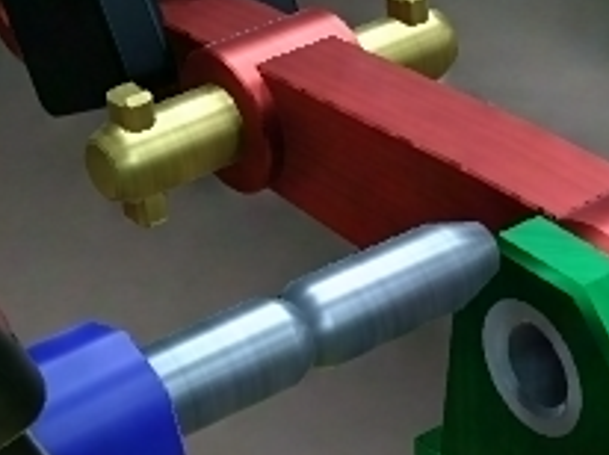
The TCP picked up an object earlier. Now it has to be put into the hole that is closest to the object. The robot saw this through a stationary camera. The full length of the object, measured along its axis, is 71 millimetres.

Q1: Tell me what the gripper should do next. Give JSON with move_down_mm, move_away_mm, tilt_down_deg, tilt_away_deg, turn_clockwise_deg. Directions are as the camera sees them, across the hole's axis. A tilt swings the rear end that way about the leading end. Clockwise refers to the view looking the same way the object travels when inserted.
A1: {"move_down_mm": 10.1, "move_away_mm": 5.4, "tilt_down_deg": 0, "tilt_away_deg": 1, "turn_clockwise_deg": 0}
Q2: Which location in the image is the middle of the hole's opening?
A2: [532, 367]
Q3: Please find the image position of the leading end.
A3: [481, 249]
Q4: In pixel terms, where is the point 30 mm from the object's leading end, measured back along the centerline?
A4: [152, 397]
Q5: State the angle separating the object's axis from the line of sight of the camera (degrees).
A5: 56.3°
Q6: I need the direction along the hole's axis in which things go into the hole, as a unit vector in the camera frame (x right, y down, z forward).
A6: [0.75, -0.40, 0.53]
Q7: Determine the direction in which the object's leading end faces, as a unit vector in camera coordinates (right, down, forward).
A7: [0.75, -0.39, 0.54]
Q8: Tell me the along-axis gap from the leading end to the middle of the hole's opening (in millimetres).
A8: 3.0 mm
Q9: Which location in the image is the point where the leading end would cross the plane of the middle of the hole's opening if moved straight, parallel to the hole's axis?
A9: [510, 236]
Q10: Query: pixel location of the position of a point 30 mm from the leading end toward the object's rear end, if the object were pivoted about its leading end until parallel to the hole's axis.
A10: [151, 400]
